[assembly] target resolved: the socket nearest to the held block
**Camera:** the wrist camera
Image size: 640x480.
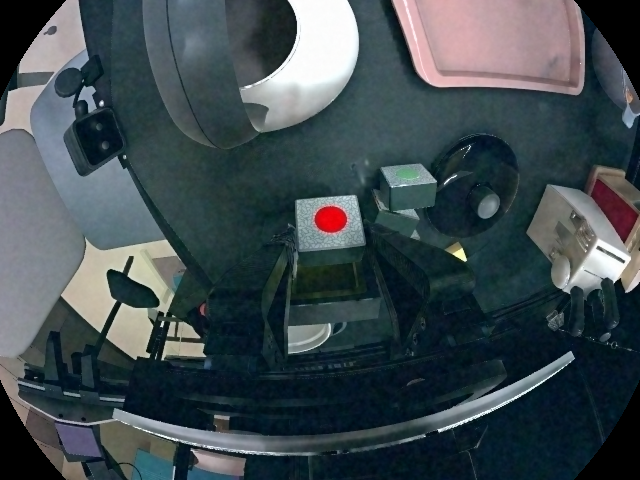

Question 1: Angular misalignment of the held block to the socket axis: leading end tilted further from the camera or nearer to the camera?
Further
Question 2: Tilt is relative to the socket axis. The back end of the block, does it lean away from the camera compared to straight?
No
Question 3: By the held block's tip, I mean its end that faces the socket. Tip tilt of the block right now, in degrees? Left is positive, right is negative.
+4°
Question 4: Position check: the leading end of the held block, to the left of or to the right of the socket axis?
Right
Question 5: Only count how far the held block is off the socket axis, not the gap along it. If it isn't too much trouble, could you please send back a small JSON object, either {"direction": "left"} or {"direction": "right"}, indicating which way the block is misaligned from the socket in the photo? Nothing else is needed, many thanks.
{"direction": "right"}
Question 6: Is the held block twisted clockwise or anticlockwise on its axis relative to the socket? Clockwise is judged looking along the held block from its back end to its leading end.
Anticlockwise
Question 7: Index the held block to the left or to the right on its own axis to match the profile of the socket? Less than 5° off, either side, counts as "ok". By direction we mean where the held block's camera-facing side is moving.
ok
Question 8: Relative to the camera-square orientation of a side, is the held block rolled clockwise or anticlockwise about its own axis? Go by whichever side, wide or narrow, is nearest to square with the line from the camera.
Anticlockwise
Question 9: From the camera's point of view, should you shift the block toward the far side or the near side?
The near side
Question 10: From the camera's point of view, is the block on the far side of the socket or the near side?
The far side
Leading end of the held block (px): (328, 240)
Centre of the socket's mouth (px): (324, 267)
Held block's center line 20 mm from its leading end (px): (329, 221)
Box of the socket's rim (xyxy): [291, 245, 360, 294]
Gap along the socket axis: 13 mm
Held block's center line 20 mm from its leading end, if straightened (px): (326, 213)
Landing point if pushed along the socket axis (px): (330, 255)
